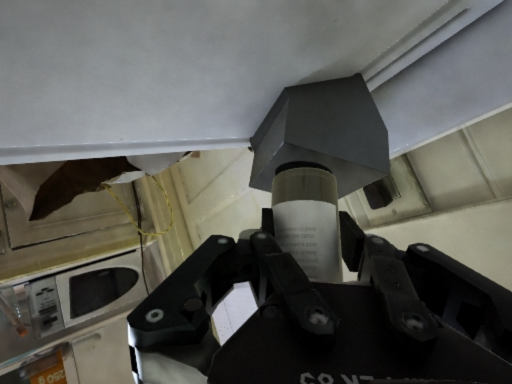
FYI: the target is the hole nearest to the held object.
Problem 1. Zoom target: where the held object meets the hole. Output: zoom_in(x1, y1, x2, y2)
zoom_in(170, 70, 390, 290)
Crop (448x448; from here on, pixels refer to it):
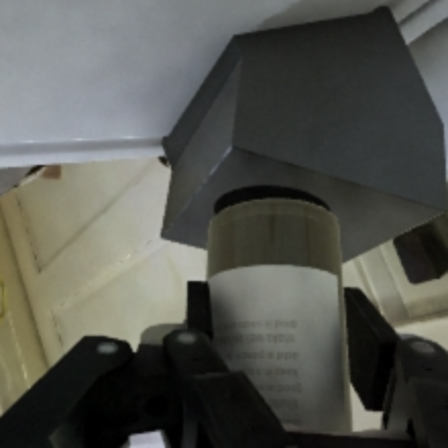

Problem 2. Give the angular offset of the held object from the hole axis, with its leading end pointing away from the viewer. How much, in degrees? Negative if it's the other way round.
-2

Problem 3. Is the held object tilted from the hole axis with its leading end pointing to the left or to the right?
left

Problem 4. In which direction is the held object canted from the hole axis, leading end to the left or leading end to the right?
left

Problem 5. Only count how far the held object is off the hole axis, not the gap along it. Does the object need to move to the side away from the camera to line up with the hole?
Yes

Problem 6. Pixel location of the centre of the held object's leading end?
(271, 223)

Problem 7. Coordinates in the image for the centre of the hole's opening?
(271, 214)

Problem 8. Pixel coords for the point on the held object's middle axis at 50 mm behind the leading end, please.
(274, 374)

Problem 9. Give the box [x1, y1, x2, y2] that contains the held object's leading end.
[209, 196, 337, 246]

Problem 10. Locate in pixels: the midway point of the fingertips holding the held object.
(268, 309)

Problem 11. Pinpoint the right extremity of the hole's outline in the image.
(331, 218)

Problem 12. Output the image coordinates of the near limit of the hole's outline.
(273, 185)

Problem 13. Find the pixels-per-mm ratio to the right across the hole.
2.6

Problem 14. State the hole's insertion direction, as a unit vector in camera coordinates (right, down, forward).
[0.15, -0.92, 0.37]

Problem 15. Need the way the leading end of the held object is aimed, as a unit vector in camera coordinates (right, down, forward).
[0.05, -0.94, 0.35]

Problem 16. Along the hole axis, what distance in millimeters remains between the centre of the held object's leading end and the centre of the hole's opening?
16 mm

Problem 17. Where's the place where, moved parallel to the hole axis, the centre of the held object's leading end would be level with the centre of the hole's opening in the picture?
(275, 182)
